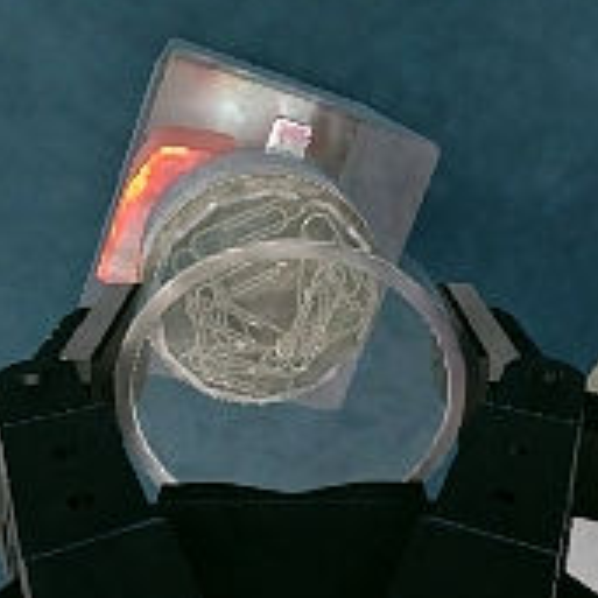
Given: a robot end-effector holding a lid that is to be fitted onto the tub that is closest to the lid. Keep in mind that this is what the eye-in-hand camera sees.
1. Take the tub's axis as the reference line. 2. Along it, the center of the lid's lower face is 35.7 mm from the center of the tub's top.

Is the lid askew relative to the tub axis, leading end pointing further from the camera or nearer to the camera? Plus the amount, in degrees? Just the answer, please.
nearer, 4 deg
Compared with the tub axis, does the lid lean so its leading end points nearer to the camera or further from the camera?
nearer
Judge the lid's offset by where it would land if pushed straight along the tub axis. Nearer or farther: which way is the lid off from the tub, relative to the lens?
Nearer
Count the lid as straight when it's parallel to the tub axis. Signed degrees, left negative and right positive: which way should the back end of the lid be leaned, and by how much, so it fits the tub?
+10°
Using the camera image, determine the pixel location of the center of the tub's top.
[267, 300]
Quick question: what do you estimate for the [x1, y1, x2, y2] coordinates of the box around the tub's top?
[150, 188, 378, 402]
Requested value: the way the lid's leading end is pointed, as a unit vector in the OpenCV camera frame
[-0.03, -0.35, 0.94]
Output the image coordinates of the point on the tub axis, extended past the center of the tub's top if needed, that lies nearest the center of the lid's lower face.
[290, 374]
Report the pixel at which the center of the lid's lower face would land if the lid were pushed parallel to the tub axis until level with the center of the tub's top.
[268, 288]
